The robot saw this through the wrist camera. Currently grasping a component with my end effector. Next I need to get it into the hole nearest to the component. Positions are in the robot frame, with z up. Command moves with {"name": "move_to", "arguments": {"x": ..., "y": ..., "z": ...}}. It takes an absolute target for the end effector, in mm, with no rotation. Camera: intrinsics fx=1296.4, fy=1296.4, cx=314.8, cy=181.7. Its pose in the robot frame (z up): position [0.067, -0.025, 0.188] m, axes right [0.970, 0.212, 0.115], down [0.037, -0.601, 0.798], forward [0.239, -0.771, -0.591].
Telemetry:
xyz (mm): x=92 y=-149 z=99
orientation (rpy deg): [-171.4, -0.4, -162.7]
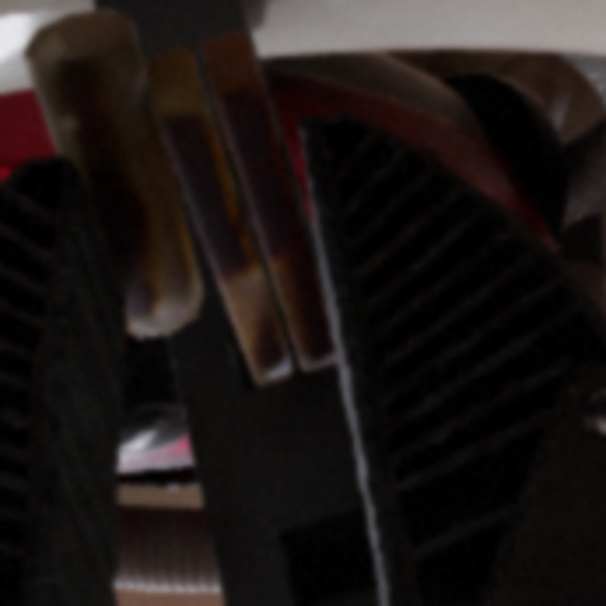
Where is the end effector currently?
x=92 y=-149 z=99

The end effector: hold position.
{"name": "move_to", "arguments": {"x": 92, "y": -149, "z": 99}}

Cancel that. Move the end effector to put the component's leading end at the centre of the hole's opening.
{"name": "move_to", "arguments": {"x": 94, "y": -166, "z": 89}}

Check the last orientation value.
[-171.4, -0.4, -162.7]
